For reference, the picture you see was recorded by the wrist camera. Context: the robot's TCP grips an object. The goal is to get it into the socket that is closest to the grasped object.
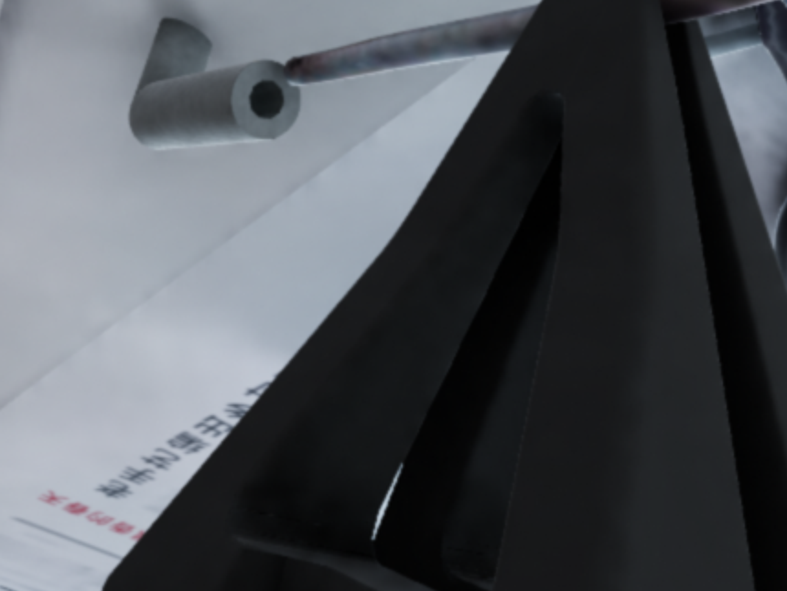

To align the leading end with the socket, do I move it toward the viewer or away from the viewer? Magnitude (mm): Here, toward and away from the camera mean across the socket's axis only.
toward, 5 mm

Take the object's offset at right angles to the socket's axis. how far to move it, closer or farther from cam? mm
closer, 5 mm

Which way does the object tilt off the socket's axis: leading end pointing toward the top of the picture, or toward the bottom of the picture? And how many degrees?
down, 0.6°

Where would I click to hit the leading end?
[295, 71]

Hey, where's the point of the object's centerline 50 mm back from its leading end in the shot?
[479, 33]

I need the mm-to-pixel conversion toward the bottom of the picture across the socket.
6.2

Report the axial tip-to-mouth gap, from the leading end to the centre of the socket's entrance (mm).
2 mm

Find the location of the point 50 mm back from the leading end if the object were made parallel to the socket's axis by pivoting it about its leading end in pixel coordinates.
[482, 37]

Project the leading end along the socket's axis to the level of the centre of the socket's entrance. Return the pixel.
[290, 72]

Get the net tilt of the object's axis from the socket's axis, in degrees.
0.8°
